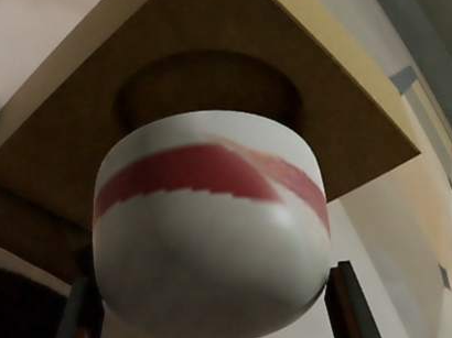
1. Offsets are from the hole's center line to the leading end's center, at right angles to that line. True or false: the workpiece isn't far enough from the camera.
True
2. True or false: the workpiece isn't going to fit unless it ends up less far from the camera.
False
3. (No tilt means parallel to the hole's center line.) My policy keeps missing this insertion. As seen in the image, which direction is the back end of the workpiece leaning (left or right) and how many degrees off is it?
Right, 3.2 degrees
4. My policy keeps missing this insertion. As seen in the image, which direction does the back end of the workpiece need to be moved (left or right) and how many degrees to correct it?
Left, 3.2 degrees
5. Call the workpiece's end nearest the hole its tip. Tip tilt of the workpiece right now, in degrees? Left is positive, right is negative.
+3.2°
